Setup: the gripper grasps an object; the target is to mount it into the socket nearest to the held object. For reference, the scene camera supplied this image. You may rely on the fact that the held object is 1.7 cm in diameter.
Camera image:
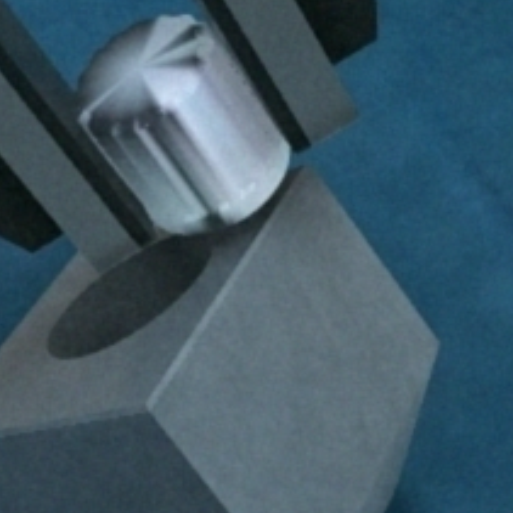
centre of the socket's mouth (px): [127, 294]
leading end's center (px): [212, 170]
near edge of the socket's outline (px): [143, 326]
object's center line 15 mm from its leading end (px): [150, 86]
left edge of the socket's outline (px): [47, 349]
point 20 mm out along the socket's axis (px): [21, 156]
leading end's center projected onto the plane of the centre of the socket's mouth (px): [241, 209]
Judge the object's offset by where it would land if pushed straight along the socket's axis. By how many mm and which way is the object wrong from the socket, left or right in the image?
15.5 mm right
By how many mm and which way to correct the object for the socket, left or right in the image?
15.5 mm left
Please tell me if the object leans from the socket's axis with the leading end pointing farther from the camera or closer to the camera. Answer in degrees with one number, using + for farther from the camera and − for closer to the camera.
28
